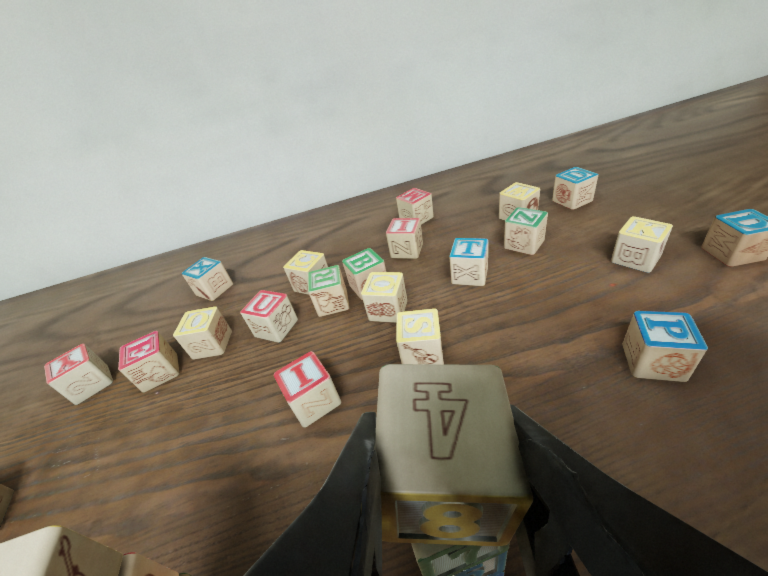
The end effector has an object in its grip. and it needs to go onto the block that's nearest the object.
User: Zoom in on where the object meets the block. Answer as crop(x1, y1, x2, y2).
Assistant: crop(310, 316, 570, 576)
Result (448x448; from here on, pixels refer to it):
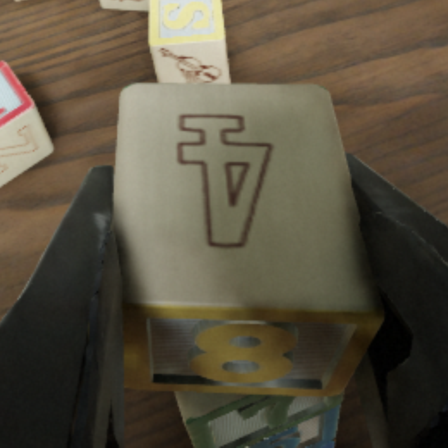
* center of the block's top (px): [231, 294]
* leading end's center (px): [221, 280]
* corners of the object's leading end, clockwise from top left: [130, 188], [301, 191], [338, 399], [122, 390]
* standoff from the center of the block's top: 19.7 mm
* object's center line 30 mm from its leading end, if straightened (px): [203, 179]
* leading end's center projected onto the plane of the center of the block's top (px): [230, 327]
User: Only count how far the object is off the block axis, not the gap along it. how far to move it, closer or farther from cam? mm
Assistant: farther, 5.4 mm
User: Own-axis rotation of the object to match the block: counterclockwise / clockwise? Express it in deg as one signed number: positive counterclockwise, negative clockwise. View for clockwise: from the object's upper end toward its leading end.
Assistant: 20
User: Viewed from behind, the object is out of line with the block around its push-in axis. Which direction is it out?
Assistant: Clockwise
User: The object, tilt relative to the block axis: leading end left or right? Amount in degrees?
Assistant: left, 7°
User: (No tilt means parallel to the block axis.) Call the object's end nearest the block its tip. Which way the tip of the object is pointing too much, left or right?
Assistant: It points too much to the left.
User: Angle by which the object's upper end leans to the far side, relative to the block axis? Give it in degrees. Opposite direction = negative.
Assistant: -1
